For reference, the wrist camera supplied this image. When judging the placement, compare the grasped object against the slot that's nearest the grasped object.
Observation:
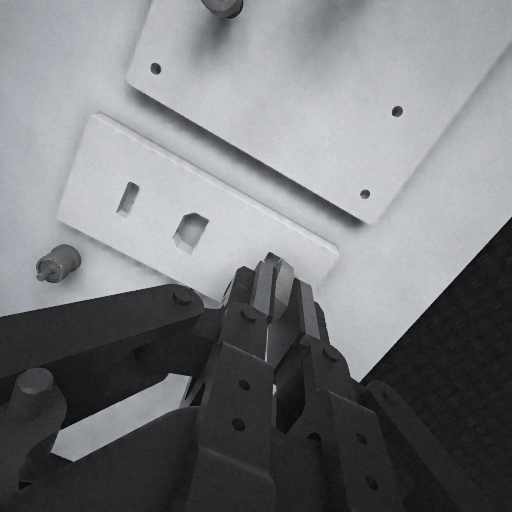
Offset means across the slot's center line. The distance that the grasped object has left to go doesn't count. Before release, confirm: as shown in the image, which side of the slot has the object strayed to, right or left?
Right

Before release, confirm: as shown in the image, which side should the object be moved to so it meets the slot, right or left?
Left

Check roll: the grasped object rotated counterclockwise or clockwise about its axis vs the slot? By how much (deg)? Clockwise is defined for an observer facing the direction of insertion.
Clockwise, 10 degrees

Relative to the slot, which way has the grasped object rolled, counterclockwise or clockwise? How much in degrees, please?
Clockwise, 10 degrees

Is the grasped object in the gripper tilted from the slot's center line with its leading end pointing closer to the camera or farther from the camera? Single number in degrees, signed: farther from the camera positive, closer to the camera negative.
1

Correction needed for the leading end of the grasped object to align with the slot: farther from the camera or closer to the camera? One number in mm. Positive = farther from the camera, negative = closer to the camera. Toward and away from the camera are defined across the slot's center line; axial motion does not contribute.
0.2

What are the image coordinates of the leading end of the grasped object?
(273, 277)

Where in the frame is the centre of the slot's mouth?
(265, 273)

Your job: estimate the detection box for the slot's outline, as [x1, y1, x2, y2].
[247, 251, 284, 294]

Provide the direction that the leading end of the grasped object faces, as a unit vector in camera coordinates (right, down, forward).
[0.07, -0.40, 0.92]

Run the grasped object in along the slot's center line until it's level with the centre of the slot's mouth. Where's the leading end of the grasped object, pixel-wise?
(273, 273)

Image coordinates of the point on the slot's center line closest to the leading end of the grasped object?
(265, 277)
